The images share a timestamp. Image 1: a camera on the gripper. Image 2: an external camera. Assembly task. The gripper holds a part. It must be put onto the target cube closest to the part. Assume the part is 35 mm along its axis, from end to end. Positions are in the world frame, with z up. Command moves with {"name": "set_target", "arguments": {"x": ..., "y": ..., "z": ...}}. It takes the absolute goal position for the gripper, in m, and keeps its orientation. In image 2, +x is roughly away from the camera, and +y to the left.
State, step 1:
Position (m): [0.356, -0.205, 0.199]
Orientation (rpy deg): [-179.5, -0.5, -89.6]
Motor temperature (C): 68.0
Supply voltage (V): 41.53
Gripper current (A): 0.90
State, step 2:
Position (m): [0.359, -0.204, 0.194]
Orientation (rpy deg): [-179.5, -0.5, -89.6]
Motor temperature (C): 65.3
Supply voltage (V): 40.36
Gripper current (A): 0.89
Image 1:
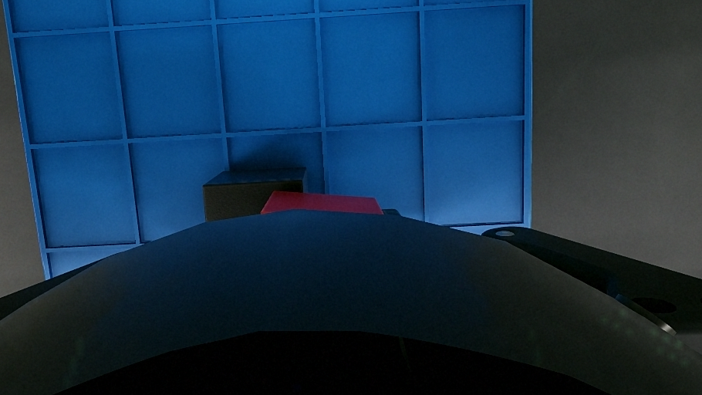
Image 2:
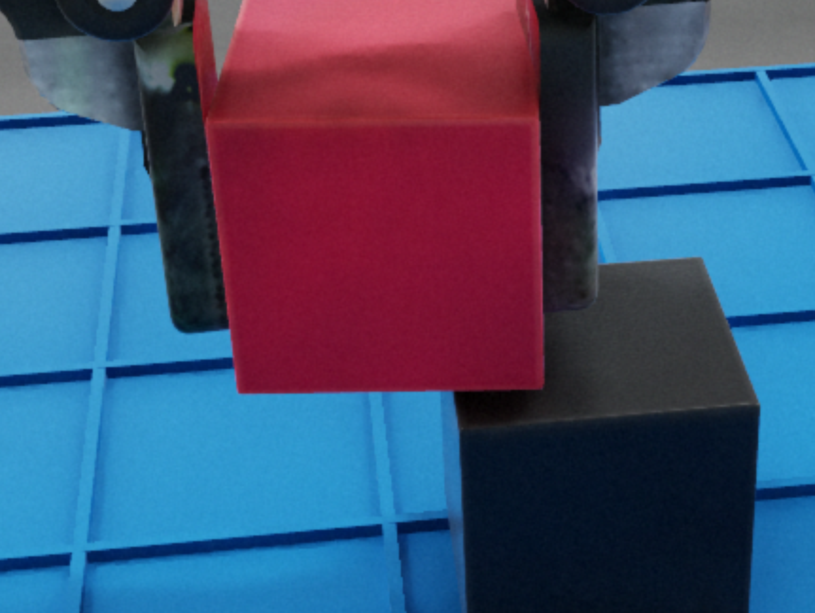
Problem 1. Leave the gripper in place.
{"name": "set_target", "arguments": {"x": 0.359, "y": -0.204, "z": 0.194}}

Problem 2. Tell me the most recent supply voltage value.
40.36 V

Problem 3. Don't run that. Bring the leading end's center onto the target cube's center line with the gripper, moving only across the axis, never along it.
{"name": "set_target", "arguments": {"x": 0.354, "y": -0.227, "z": 0.194}}
